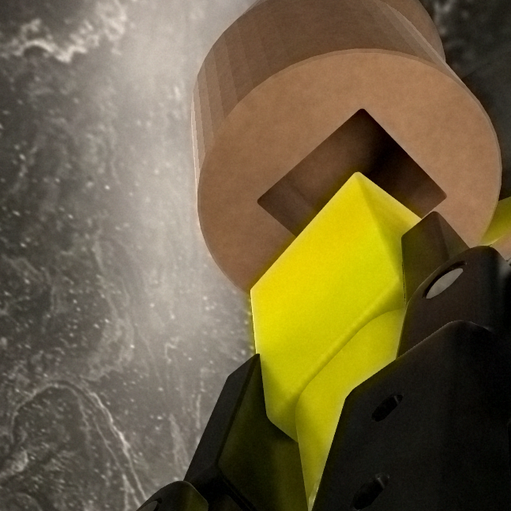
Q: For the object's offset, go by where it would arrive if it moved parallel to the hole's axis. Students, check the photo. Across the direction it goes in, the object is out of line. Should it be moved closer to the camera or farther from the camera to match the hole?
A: Farther
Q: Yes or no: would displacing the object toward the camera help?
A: No
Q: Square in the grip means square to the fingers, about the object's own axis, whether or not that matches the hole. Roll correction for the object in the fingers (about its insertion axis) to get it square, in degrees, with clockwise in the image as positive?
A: 9°
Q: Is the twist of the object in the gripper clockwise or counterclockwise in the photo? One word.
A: counterclockwise
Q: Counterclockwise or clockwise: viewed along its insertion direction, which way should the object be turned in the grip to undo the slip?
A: It should be turned clockwise in the grip.
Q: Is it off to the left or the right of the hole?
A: left
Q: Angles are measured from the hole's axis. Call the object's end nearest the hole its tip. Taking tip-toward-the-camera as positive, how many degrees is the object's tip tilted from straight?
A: -5 degrees
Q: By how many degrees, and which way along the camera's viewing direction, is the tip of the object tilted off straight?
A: 5° away from the camera
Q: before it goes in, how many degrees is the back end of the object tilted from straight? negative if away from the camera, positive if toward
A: +5°
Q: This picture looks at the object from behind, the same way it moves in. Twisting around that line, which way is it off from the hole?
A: Counterclockwise.
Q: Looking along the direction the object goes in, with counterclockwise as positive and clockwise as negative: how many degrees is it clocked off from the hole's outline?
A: 7°
